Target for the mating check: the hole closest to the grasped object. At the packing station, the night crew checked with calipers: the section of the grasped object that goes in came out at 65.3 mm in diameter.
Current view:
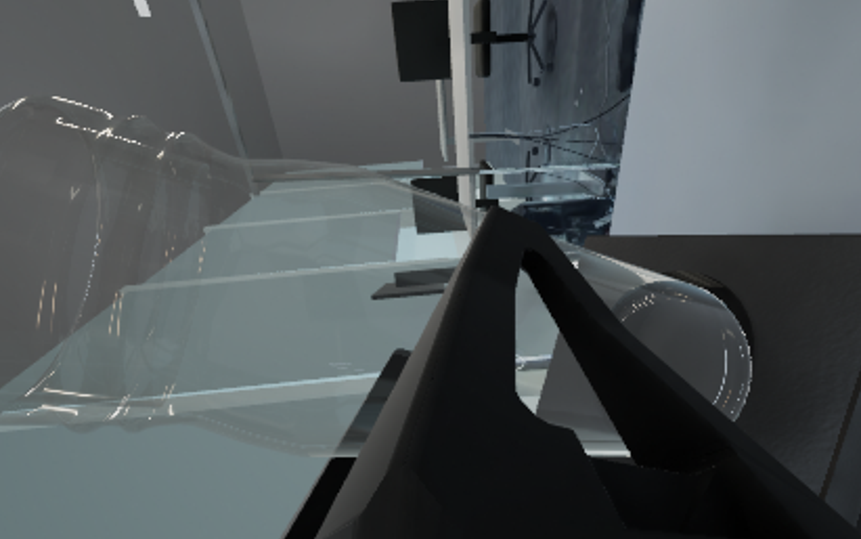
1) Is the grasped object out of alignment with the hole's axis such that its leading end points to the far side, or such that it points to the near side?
Near side
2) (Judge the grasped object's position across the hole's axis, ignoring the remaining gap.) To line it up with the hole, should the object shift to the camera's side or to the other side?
the other side
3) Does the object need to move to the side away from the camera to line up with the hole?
Yes
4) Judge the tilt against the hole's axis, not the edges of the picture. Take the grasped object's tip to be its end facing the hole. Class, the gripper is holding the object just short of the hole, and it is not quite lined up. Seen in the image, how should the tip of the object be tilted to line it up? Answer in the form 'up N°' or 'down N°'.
down 2.9°
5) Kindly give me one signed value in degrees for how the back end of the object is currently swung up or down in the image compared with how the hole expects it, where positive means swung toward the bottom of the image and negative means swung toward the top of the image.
+2.9°
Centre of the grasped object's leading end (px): (659, 366)
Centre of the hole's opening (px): (662, 347)
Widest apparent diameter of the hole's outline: 162 px
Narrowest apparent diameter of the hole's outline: 152 px
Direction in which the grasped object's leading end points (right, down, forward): [0.87, 0.17, 0.46]
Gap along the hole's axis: 13 mm
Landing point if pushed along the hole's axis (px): (678, 371)
